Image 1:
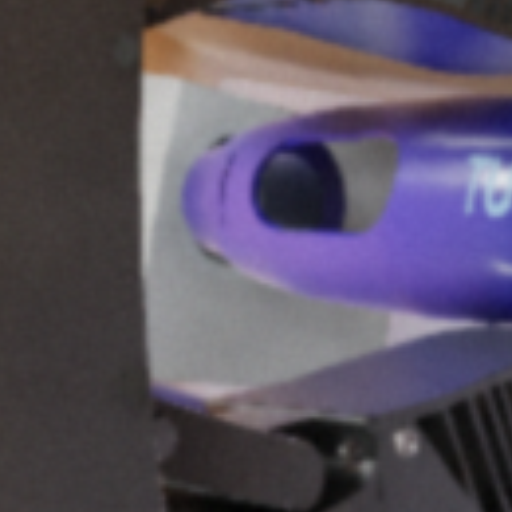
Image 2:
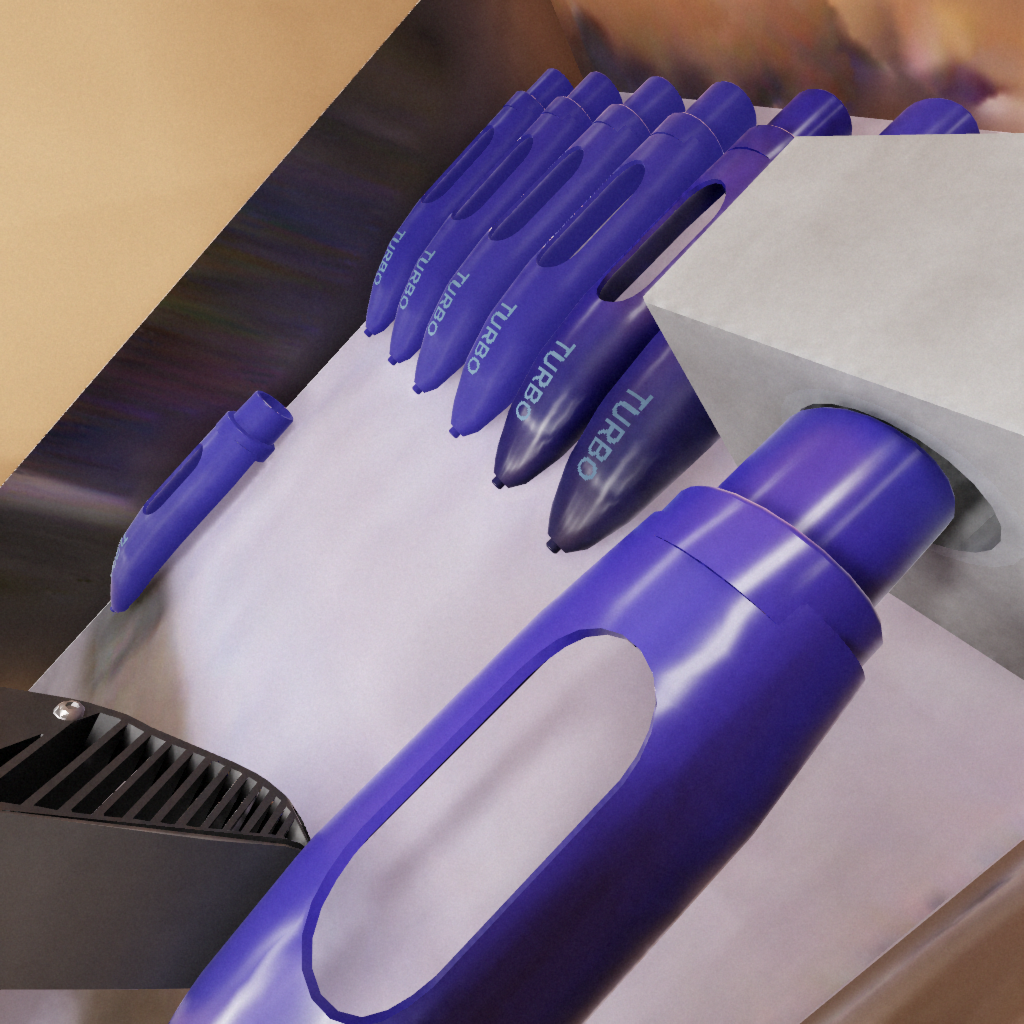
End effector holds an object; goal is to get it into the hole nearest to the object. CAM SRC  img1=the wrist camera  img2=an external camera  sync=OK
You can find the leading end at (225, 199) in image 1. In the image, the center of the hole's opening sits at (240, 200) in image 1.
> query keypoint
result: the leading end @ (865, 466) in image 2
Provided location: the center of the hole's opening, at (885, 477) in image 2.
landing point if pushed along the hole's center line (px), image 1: (220, 198)
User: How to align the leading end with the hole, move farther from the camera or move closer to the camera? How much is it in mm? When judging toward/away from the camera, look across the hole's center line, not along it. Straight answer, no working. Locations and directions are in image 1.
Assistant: farther, 6 mm
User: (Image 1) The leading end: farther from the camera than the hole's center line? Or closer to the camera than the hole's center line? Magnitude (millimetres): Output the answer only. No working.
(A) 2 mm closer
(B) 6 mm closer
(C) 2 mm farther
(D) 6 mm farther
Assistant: B
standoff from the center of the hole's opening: 2 mm
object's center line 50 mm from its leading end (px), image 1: (338, 204)
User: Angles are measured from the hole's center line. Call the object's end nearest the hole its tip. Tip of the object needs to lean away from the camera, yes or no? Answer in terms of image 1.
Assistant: No
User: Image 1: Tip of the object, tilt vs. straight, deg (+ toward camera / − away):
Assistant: -5.9°
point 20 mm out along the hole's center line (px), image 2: (785, 573)
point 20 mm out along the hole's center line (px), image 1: (286, 212)
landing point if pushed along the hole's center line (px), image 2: (876, 455)
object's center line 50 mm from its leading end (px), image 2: (620, 725)
